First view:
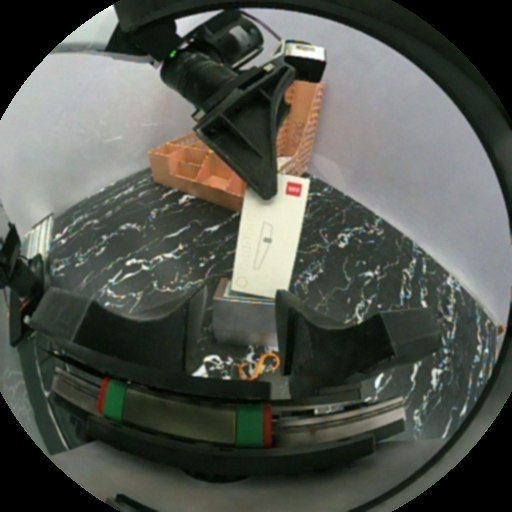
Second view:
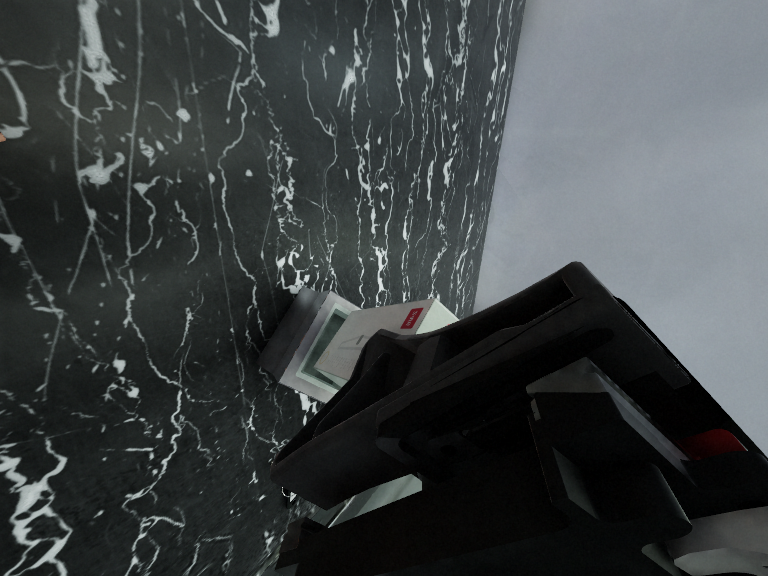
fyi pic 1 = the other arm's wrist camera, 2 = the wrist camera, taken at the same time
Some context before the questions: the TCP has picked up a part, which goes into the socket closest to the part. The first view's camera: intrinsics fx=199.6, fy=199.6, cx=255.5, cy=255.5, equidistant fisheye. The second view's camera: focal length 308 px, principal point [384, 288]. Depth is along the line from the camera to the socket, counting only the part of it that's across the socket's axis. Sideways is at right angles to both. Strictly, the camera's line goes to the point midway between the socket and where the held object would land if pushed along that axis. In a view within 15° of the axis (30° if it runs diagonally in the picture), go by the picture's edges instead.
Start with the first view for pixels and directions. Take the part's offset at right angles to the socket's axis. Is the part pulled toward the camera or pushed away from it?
pulled
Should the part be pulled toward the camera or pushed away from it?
pushed
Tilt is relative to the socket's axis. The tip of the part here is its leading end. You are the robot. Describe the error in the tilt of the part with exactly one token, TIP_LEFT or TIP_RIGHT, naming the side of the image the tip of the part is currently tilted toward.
TIP_LEFT
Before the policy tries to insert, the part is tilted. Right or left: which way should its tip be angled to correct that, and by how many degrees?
Right, 3 degrees
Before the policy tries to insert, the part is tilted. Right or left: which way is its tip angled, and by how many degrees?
Left, 3 degrees
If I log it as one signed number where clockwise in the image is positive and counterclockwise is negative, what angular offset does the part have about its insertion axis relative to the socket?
8°
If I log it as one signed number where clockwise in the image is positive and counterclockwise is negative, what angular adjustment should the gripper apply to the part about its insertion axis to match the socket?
-8°
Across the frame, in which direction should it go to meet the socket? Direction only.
left
